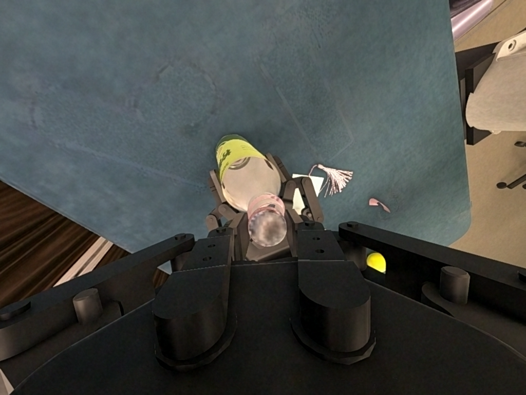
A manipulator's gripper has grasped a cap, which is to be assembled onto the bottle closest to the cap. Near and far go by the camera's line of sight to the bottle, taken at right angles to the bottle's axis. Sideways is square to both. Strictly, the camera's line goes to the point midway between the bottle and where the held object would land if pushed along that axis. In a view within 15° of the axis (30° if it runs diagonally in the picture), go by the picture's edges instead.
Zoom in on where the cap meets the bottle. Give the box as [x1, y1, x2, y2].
[210, 180, 310, 280]
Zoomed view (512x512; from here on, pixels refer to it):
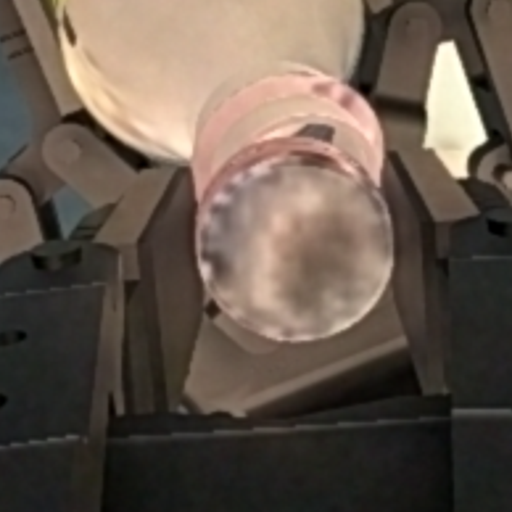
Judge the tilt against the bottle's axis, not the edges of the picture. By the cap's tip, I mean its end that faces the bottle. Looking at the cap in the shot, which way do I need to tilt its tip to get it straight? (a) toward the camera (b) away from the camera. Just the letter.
a
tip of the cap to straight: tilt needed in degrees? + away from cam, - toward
-19°
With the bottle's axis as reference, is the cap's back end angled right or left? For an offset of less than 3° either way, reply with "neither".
Left
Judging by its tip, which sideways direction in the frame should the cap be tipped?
Left
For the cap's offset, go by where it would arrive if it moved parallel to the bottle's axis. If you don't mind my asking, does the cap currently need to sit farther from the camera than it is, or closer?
closer
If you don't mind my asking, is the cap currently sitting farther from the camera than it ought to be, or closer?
farther
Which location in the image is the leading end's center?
[292, 230]
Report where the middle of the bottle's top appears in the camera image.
[302, 187]
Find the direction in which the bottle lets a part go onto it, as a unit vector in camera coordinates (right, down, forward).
[-0.21, -0.42, 0.88]
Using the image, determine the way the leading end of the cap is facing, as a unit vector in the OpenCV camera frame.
[0.02, -0.17, 0.98]
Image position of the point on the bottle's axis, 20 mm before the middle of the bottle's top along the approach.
[337, 265]
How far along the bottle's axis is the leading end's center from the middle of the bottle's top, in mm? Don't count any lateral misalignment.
6.3 mm
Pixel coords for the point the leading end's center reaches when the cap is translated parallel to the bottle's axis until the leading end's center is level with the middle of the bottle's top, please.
[282, 207]
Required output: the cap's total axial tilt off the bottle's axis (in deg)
20°
